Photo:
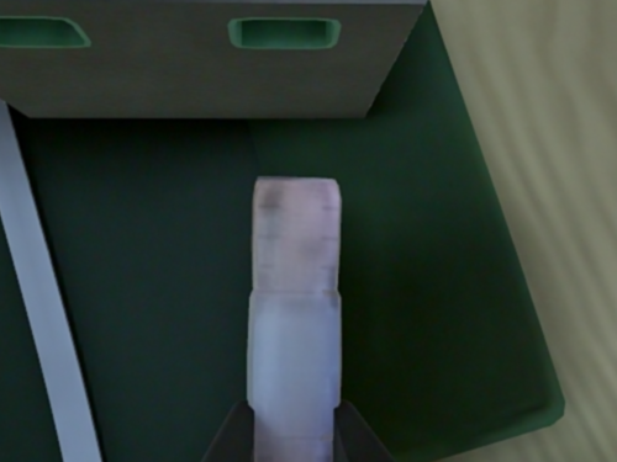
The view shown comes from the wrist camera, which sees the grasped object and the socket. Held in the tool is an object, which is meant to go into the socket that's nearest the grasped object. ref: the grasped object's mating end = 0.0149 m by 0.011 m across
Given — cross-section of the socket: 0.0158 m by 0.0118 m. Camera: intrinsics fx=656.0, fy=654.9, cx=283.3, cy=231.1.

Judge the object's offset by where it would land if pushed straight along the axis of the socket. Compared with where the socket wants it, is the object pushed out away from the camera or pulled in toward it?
Pushed out
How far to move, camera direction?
9.5 mm toward the camera.
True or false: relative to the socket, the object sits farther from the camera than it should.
True
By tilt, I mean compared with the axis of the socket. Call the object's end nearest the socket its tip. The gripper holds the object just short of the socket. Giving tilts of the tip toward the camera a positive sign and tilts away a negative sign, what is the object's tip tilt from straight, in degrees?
-4.1°
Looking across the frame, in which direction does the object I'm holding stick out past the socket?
To the right.
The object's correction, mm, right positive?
-2.0 mm
